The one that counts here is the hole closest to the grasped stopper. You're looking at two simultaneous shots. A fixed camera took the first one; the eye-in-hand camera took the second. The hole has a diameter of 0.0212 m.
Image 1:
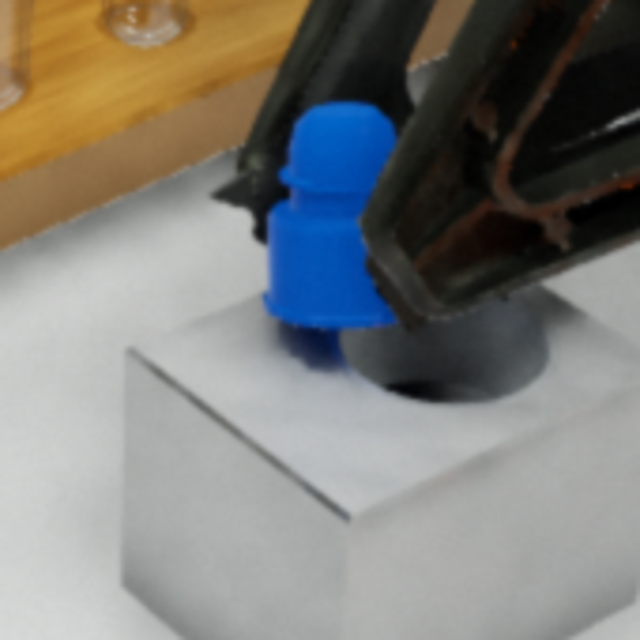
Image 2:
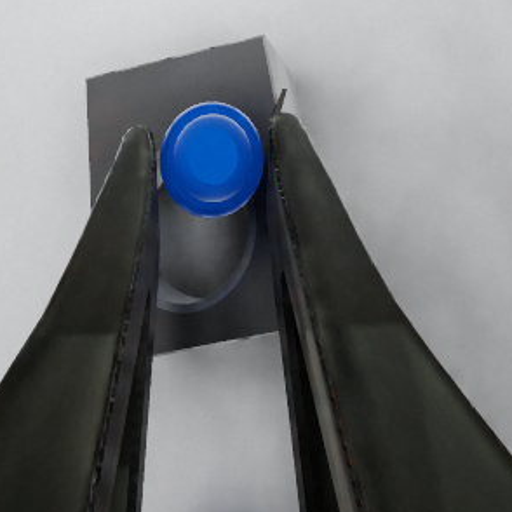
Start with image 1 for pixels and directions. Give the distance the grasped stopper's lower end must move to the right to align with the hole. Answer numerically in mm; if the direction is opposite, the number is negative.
10.2
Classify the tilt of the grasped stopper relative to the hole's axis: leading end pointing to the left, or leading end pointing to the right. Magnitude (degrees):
right, 5°
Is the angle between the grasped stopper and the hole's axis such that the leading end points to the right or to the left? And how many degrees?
right, 5°
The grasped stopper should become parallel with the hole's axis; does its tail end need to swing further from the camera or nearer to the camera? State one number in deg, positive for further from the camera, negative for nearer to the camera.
-16
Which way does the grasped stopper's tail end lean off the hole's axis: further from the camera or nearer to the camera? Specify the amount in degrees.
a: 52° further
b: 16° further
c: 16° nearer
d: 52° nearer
b
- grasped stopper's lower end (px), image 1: (345, 304)
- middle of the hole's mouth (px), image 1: (444, 343)
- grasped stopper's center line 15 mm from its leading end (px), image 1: (344, 159)
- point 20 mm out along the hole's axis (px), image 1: (459, 172)
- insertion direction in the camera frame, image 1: [-0.04, 0.86, 0.51]
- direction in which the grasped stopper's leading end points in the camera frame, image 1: [0.02, 0.97, 0.24]
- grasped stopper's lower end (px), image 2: (211, 158)
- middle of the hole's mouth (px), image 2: (184, 222)
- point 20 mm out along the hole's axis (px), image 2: (141, 218)
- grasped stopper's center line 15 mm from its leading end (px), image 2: (212, 157)
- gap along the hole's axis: 4.0 mm
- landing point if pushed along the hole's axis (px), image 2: (217, 161)
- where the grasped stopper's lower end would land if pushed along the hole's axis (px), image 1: (343, 337)
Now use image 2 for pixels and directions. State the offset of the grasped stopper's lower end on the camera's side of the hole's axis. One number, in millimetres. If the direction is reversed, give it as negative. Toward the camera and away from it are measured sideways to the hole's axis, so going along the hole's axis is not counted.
3.3
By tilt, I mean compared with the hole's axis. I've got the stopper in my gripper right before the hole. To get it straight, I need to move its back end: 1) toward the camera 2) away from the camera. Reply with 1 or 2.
2
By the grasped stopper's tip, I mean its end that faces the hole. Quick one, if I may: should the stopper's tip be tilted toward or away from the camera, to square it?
Toward
